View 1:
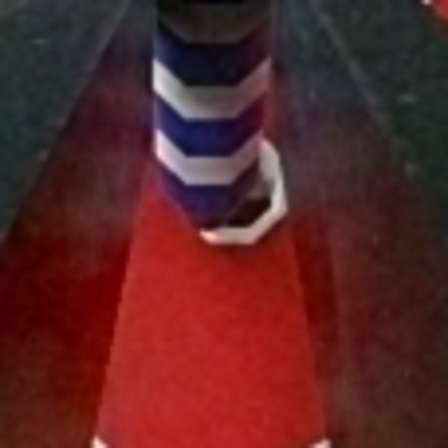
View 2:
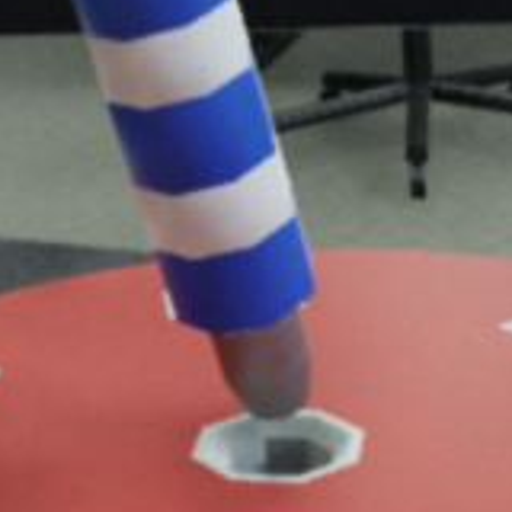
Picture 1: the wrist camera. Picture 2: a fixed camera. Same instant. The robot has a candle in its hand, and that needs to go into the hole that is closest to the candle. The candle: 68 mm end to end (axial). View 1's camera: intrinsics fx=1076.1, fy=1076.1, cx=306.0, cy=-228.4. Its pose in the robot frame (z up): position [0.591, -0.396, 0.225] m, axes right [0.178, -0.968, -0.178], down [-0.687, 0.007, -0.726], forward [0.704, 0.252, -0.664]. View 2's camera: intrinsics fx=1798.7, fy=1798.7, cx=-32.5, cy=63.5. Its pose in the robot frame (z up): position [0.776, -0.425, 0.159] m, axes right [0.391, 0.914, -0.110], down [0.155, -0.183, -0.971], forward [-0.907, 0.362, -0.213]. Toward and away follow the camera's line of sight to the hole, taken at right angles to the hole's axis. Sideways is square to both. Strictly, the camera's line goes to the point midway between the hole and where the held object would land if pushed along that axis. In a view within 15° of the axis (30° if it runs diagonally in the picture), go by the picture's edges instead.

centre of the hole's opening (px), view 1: (238, 189)
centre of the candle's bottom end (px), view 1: (207, 210)
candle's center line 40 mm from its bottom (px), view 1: (212, 31)
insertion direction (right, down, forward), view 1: [0.18, 0.73, 0.66]
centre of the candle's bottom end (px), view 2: (278, 403)
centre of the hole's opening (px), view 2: (277, 444)
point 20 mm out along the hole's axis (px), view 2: (260, 222)
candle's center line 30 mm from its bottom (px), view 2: (187, 104)
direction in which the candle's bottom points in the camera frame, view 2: [0.31, 0.89, 0.34]
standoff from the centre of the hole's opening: 1.7 mm
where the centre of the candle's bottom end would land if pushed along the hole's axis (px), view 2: (280, 420)
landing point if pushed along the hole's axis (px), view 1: (210, 216)

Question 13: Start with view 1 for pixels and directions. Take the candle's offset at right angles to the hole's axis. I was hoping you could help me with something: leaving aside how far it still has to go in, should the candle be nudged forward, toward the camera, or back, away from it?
back

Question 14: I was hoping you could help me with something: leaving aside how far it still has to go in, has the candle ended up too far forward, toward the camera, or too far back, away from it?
forward

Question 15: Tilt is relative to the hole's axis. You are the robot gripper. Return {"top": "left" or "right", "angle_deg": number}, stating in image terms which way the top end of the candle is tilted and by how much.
{"top": "right", "angle_deg": 13}

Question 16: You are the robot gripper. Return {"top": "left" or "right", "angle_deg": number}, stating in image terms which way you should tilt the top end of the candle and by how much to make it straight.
{"top": "left", "angle_deg": 13}

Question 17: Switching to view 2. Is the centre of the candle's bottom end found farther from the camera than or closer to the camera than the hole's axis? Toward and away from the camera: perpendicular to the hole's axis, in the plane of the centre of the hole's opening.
farther

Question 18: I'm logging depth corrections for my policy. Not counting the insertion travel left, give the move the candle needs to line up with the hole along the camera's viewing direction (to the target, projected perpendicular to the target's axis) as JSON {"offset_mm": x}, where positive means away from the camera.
{"offset_mm": -4.9}
